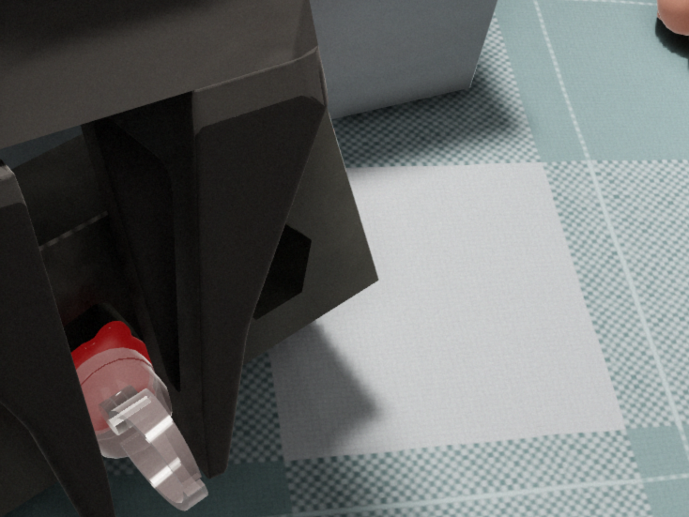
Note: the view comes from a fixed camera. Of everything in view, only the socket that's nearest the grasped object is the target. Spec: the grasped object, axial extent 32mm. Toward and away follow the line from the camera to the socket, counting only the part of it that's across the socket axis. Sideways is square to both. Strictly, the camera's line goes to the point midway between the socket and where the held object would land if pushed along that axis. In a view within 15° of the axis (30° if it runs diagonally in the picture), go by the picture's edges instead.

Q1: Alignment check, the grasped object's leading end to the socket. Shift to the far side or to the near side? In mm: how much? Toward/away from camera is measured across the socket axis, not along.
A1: 0 mm

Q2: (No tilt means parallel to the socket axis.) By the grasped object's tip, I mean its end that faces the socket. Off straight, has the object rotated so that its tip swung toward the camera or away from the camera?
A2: Toward the camera

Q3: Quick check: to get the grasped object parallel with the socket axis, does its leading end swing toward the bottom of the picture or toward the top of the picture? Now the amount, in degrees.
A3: down, 2 degrees

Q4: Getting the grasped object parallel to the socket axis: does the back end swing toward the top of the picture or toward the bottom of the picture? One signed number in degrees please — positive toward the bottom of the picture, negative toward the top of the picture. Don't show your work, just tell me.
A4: -2
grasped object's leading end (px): (95, 380)
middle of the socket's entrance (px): (88, 372)
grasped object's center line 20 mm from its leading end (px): (154, 445)
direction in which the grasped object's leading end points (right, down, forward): [-0.66, -0.45, 0.61]
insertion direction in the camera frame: [-0.62, -0.32, 0.72]
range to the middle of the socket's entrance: 24.3 cm
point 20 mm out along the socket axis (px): (139, 421)
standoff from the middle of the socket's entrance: 3 mm
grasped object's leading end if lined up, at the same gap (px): (96, 380)
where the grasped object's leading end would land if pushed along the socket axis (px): (87, 372)
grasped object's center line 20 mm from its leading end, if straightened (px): (146, 430)
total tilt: 10 degrees
